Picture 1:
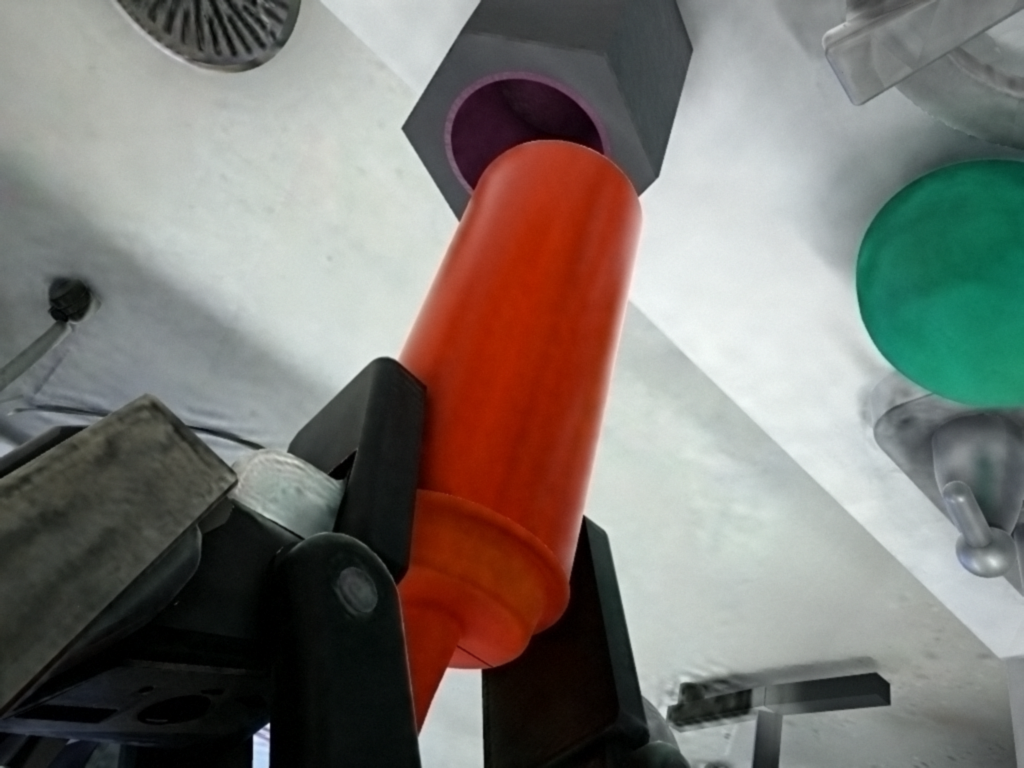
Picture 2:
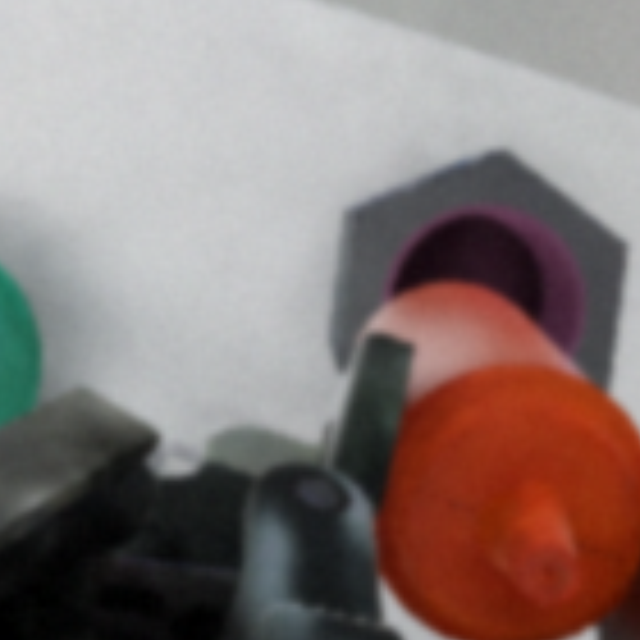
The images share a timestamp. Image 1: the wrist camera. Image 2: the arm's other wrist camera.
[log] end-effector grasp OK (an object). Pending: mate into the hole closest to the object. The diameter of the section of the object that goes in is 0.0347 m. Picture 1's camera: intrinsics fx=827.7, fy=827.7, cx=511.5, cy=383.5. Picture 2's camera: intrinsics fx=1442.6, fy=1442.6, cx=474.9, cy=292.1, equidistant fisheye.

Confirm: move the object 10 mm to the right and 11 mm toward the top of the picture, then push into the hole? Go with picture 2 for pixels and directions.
No. Swing the object's back end 4° toward the top of the picture, pivoting on its leading end. Then make that move, and push it straight in.
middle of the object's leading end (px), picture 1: (557, 215)
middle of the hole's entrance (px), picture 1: (526, 153)
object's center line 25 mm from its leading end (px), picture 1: (532, 293)
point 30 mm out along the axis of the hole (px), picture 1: (489, 232)
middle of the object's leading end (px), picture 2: (448, 380)
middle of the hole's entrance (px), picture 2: (485, 307)
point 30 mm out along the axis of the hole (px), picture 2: (509, 319)
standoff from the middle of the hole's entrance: 28 mm
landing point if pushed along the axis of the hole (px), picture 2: (432, 363)
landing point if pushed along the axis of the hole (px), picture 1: (586, 142)
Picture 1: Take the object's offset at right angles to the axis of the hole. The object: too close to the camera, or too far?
Too close
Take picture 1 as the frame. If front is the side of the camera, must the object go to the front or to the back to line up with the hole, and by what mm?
To the back, 9 mm.
